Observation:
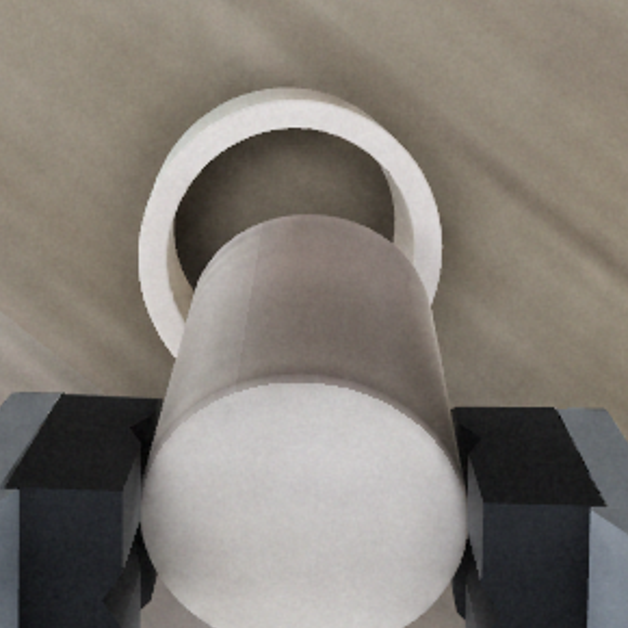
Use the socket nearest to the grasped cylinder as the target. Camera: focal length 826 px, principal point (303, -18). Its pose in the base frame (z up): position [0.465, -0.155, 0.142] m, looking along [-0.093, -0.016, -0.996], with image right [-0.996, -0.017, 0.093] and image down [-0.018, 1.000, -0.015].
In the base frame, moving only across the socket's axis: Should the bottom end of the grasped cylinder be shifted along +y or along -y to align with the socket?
-y
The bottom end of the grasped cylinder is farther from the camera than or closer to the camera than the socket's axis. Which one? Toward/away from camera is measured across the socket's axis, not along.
farther
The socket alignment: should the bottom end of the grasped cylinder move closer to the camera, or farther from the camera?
closer
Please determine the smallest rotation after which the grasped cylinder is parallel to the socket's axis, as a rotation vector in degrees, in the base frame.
[14, -7, 0]
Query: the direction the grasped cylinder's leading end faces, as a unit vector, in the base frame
[-0.12, -0.24, -0.96]
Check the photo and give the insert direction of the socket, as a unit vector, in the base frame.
[0.00, 0.00, -1.00]
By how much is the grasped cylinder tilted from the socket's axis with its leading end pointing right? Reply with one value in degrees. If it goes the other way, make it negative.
10
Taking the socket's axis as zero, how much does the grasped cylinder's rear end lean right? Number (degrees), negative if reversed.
-10
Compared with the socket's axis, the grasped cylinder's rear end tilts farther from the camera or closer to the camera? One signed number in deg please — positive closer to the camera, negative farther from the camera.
-12
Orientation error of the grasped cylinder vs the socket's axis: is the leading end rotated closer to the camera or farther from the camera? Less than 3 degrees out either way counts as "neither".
closer
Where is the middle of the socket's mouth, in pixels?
(293, 254)
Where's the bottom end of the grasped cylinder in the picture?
(311, 320)
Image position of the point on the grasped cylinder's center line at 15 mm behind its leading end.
(307, 410)
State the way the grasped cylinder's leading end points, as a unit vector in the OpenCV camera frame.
[0.03, -0.22, 0.97]
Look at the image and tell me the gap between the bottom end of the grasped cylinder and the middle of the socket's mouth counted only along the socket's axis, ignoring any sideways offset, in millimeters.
8
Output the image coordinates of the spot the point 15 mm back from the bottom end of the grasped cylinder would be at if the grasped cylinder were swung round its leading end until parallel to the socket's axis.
(325, 377)
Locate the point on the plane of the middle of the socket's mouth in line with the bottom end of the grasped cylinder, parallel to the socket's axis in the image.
(304, 296)
